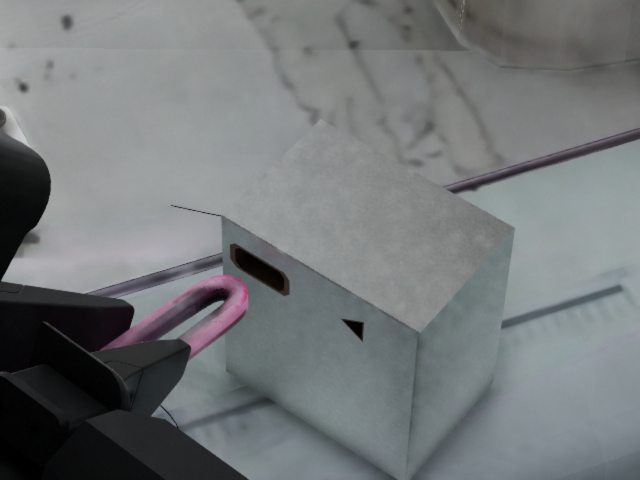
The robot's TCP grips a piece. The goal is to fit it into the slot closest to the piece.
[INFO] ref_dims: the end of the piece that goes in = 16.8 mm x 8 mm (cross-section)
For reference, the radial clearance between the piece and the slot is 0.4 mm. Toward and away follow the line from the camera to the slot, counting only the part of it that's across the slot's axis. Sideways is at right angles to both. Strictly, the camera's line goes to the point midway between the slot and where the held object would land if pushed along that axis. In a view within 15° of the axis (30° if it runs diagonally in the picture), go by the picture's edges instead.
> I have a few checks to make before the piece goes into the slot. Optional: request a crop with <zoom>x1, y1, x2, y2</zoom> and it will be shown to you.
<zoom>170, 210, 330, 370</zoom>
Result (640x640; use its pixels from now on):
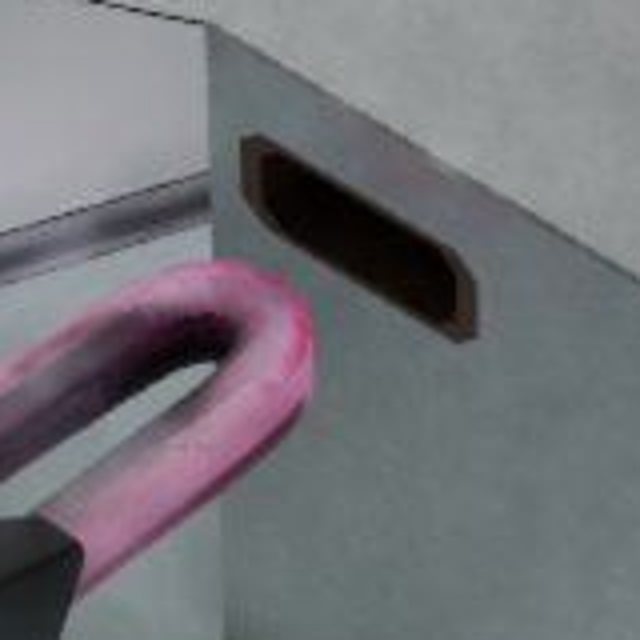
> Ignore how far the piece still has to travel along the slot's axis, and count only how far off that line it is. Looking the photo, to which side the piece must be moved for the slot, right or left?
Right
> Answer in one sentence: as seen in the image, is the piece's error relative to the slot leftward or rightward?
Its error is leftward.
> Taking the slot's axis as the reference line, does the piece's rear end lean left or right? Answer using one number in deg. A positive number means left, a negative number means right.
+7
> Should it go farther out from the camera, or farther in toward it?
Farther out from the camera, 1.4 mm.
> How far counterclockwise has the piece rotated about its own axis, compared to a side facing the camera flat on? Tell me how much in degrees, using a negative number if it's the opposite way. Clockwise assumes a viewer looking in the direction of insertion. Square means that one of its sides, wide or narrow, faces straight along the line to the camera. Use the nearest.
+36
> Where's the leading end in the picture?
[282, 301]
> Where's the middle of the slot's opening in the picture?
[358, 239]
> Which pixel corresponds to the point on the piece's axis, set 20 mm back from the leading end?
[77, 456]
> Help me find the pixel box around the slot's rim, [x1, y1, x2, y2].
[260, 152, 457, 325]
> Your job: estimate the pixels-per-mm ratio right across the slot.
14.2
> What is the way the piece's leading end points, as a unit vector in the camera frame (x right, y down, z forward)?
[0.68, -0.52, 0.52]
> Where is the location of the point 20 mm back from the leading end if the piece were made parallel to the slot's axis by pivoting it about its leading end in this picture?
[102, 483]
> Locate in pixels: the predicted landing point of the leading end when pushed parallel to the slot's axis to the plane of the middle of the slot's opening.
[358, 225]
